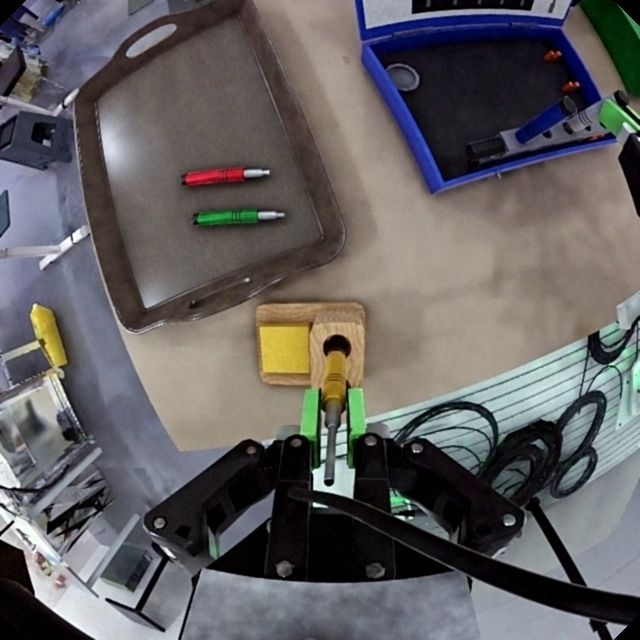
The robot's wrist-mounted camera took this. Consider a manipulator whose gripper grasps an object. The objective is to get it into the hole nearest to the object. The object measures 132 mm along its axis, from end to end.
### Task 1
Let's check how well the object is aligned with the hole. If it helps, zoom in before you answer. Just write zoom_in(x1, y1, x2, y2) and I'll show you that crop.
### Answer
zoom_in(290, 290, 390, 390)
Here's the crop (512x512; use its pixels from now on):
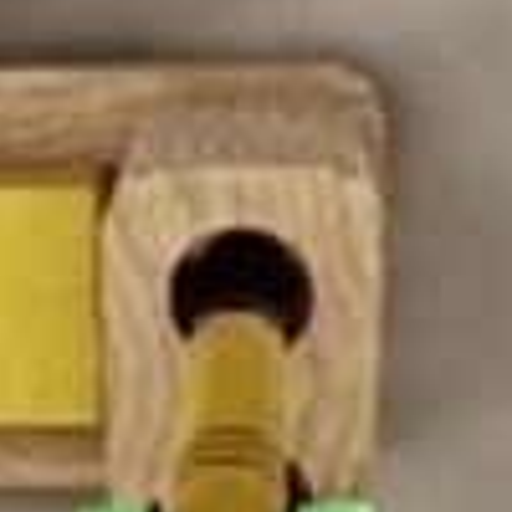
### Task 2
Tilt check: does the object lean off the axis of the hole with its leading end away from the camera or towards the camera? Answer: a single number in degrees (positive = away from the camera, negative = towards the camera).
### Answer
-1
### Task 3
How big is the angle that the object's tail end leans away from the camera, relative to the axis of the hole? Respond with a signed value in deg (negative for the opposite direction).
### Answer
1
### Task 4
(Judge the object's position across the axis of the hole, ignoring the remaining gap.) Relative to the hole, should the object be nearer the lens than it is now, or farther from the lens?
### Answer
Farther
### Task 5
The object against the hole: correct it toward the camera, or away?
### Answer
away
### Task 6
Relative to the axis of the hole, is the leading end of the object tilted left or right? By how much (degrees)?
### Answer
0°
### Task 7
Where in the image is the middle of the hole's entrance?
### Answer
[241, 297]
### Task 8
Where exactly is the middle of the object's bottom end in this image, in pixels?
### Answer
[238, 335]
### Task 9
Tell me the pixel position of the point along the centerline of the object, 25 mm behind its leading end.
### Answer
[234, 402]
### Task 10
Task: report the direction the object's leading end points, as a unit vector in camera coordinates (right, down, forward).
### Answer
[0.07, -0.24, 0.97]
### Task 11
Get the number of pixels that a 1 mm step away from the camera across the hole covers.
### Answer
5.8
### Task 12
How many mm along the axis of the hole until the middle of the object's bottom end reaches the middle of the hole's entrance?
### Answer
Unclear at this size: about 10 to 36 mm. A closer look would settle it.
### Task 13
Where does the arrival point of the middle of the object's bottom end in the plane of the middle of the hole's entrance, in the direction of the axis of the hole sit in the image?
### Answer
[242, 276]
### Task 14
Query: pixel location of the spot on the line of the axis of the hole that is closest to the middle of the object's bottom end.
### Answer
[237, 358]
